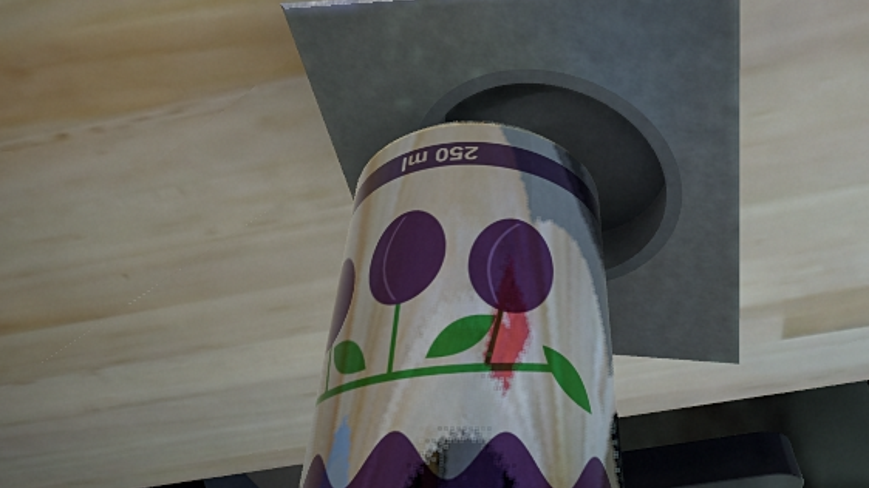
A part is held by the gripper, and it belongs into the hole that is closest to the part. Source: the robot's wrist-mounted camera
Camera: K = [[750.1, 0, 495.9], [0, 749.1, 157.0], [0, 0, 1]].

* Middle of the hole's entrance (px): (541, 188)
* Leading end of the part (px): (478, 188)
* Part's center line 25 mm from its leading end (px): (473, 284)
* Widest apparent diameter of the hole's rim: 246 px
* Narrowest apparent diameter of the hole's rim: 186 px
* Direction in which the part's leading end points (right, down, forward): [0.02, -0.74, 0.67]
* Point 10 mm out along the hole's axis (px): (532, 216)
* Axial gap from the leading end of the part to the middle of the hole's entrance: 7.1 mm
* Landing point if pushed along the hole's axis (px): (486, 169)
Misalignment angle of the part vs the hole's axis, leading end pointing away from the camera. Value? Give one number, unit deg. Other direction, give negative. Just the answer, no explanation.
-7.3
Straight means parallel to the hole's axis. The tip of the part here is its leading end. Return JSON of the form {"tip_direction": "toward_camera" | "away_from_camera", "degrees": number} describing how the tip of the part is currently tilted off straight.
{"tip_direction": "toward_camera", "degrees": 7.3}
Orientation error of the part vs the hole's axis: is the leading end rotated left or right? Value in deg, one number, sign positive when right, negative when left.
-14.8
